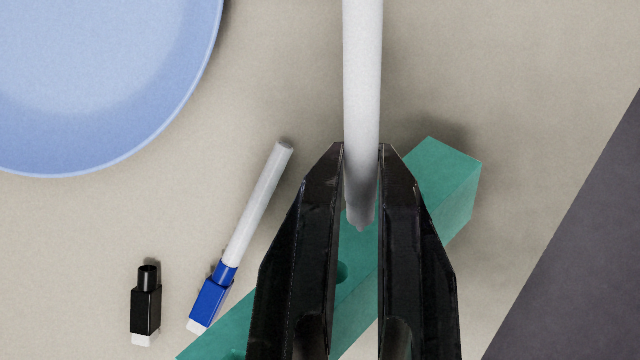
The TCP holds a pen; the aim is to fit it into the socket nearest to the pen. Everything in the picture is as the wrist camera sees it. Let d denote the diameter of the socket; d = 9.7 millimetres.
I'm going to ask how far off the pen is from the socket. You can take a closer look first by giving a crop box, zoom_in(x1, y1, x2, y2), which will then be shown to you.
zoom_in(250, 130, 460, 340)
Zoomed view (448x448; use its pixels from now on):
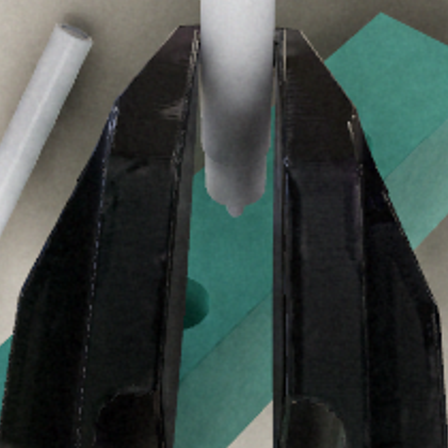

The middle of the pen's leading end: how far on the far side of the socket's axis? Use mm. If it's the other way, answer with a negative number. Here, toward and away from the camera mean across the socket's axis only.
-0.1

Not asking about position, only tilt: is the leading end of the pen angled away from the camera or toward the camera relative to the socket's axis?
Toward

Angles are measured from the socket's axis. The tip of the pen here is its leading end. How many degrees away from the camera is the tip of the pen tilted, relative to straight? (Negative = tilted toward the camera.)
-3°

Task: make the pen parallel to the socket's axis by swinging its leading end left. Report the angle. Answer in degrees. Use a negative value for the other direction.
0

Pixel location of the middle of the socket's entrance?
[177, 302]

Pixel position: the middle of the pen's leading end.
[235, 214]

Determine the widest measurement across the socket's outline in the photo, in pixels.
65 px

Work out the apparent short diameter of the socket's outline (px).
53 px

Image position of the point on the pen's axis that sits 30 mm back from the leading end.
[237, 45]

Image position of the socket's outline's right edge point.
[210, 302]

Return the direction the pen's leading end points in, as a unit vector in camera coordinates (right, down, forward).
[0.04, 0.74, 0.67]

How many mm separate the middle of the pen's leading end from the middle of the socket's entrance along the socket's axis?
20.6 mm

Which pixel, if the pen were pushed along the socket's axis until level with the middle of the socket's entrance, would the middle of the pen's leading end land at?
[235, 302]

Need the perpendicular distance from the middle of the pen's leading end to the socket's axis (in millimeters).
8.5 mm
